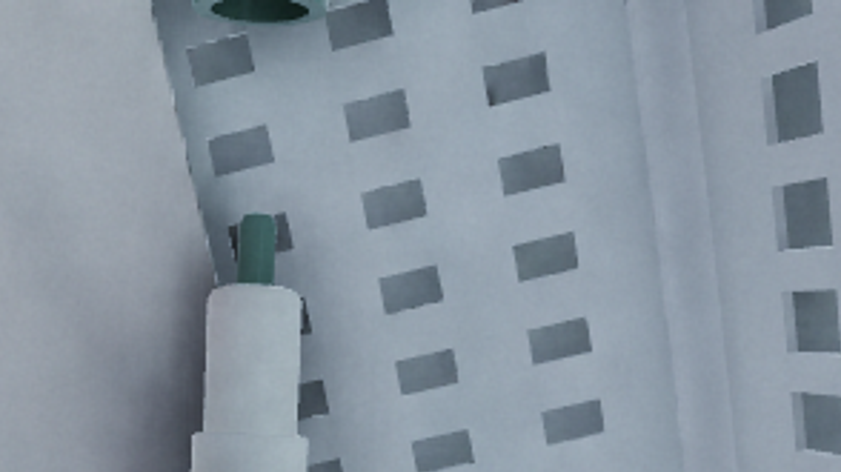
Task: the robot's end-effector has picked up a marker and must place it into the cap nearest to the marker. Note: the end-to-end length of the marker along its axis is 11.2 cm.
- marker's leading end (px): (257,212)
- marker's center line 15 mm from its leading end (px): (252,358)
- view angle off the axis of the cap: 77.1°

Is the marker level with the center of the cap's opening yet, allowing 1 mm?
no
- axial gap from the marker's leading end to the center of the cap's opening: 20.0 mm
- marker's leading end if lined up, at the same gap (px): (254,214)
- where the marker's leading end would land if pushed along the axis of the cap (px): (263,2)

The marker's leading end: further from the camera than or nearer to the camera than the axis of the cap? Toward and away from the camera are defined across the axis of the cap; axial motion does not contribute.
nearer

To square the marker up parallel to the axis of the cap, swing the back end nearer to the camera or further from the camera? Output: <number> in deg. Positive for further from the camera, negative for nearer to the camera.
8.1

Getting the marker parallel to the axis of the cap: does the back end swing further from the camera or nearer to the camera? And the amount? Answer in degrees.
further, 8.1°
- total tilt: 8.1°
